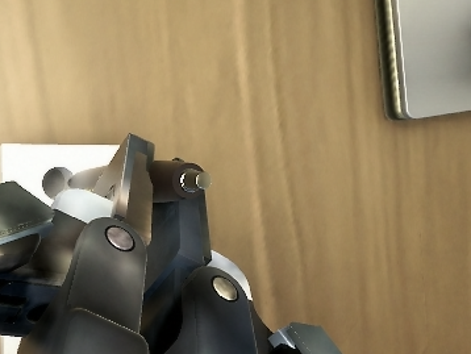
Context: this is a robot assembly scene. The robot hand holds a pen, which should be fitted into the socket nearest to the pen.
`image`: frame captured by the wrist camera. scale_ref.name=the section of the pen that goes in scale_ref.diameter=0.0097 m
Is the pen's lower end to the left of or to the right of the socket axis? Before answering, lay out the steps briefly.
Leading end at (73, 182), socket at (59, 183)
Gap along the axis ≈ 2.1 mm
Pushed straight in, it lands at (72, 182)
Its miss has a component of 13.9 px to the right
Scale that way ≈ 2.35 px/mm
Offset = 13.9 / 2.35 = 5.9 mm
Answer: Right
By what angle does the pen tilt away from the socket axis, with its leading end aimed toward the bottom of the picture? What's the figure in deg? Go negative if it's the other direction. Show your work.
Leading end at (73, 182)
50 mm back along its center line: (99, 182)
If it were straight, that would be at (98, 186)
The difference has a component of 3.9 px toward the top of the picture
At about 3.02 px/mm, that's 3.9 / 3.02 = 1.3 mm
Its rear end leans asin(1.3 / 50) = 1° that way, so its leading end points toward the bottom of the picture
Answer: 1
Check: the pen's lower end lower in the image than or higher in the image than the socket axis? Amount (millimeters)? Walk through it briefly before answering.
Leading end at (73, 182), socket at (59, 183)
Gap along the axis ≈ 2.1 mm
Pushed straight in, it lands at (72, 182)
Its miss has a component of 0.9 px toward the top of the picture
Scale that way ≈ 2.37 px/mm
Offset = 0.9 / 2.37 = 0.4 mm
Answer: Higher, 0.4 mm
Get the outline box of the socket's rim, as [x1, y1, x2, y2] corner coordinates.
[41, 166, 75, 200]
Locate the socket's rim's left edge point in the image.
(41, 183)
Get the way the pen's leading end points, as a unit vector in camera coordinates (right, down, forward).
[-0.20, -0.04, 0.98]
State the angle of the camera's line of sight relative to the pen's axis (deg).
10°
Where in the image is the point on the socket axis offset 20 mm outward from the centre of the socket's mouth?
(66, 185)
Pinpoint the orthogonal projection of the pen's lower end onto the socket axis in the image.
(59, 183)
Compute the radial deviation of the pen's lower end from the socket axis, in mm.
5.9 mm
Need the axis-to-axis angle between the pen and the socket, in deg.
2°
